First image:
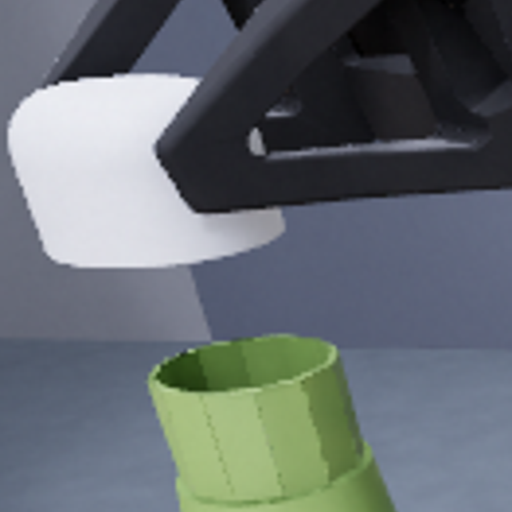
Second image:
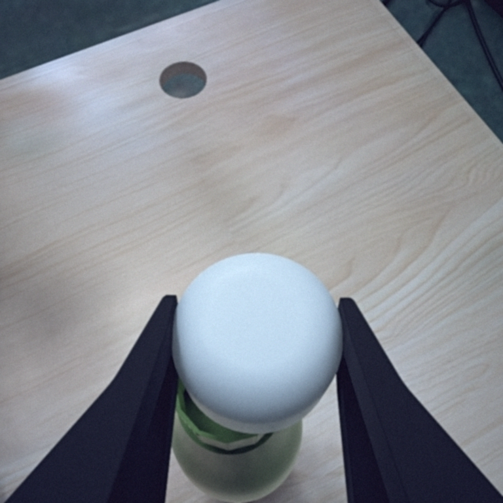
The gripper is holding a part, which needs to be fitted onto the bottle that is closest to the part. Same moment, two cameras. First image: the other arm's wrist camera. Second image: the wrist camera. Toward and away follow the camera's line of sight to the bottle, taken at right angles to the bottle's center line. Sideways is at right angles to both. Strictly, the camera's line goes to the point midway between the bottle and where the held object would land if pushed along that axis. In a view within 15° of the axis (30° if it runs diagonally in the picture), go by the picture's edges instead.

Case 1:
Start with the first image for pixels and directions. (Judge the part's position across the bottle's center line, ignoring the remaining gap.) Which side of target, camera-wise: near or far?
Far.

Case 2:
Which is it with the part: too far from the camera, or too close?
Too far from the camera, 6 mm.

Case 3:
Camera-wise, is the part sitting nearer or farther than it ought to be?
farther

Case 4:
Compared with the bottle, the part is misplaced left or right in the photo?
Left

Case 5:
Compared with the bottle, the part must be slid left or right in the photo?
Right

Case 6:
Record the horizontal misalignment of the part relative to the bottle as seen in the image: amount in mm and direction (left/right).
7 mm left
